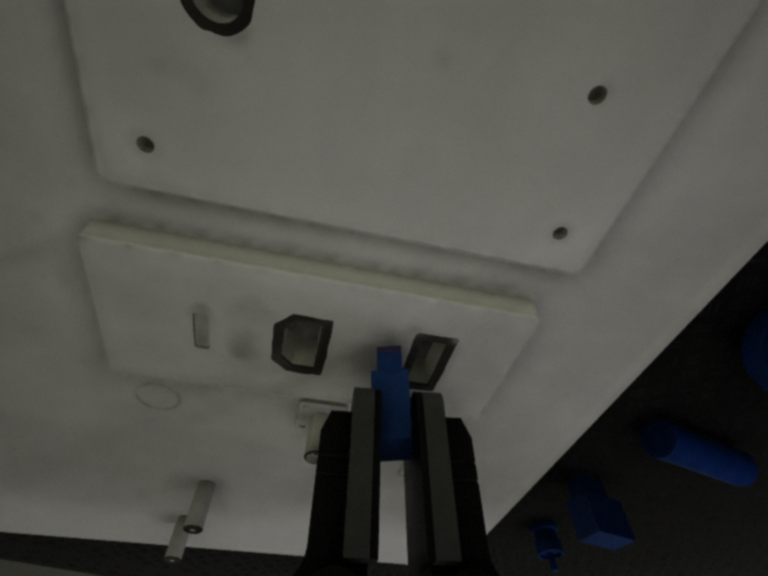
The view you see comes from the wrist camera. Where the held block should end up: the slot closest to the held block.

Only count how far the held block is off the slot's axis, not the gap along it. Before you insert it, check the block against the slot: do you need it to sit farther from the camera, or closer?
Farther

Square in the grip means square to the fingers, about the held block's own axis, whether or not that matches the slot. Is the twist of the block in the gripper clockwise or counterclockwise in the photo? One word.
counterclockwise

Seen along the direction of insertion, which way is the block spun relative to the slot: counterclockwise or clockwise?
It's spun counterclockwise.

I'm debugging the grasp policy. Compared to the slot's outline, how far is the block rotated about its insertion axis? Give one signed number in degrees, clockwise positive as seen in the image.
-17.7°

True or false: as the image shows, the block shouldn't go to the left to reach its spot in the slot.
True

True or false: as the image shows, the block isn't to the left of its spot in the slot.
False

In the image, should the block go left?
No
